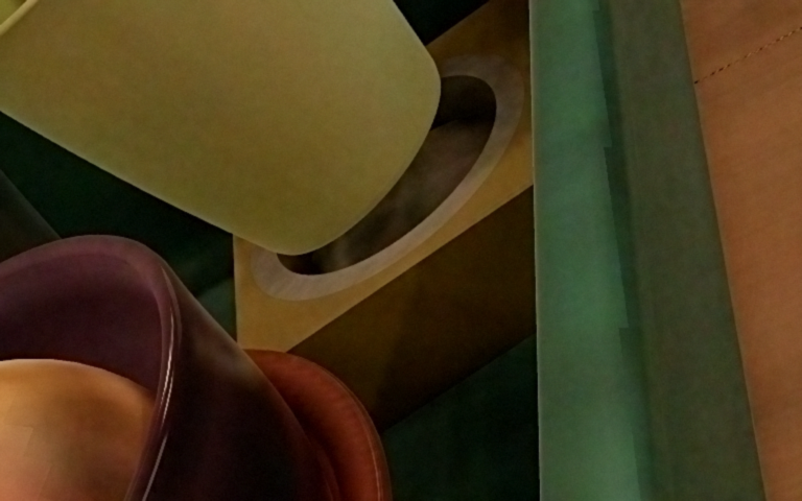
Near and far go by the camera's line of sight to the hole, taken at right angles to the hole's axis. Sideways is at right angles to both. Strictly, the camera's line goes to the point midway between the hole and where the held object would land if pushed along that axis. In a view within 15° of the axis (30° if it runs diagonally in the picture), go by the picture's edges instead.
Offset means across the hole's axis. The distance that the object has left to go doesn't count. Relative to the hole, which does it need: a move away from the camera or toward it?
toward
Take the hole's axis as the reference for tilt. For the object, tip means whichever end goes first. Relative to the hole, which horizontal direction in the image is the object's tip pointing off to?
Right
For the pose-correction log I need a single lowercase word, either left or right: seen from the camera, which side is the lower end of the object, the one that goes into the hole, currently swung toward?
right
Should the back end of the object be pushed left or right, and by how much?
Right, 8°
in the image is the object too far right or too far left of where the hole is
too far left
